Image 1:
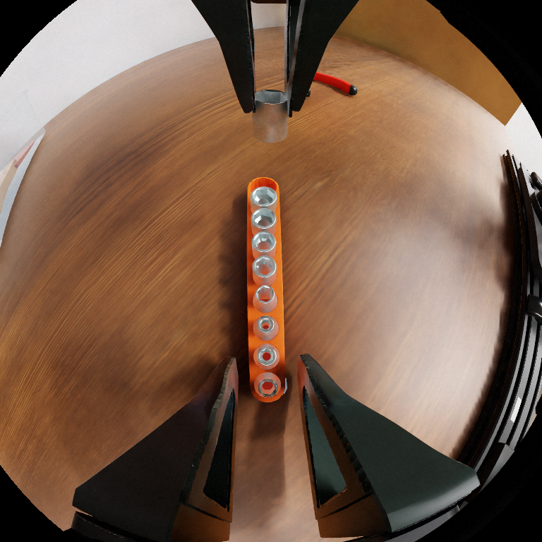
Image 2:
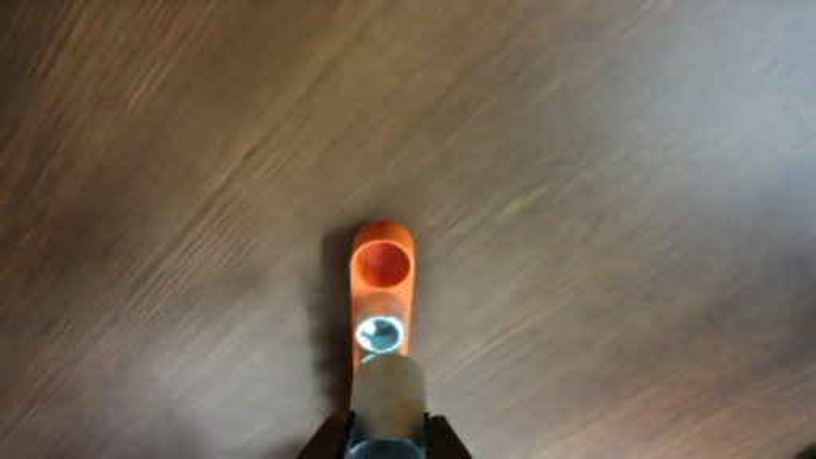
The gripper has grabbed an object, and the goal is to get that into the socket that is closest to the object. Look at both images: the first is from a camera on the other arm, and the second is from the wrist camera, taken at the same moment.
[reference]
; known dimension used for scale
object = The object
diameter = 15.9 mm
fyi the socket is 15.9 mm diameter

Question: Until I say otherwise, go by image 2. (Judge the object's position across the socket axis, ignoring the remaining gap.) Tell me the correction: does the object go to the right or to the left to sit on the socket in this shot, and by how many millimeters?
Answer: To the left, 3 millimeters
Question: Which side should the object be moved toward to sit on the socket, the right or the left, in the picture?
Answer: left
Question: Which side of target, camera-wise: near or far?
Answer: Far.
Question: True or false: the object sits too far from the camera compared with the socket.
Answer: True
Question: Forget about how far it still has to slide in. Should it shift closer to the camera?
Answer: Yes
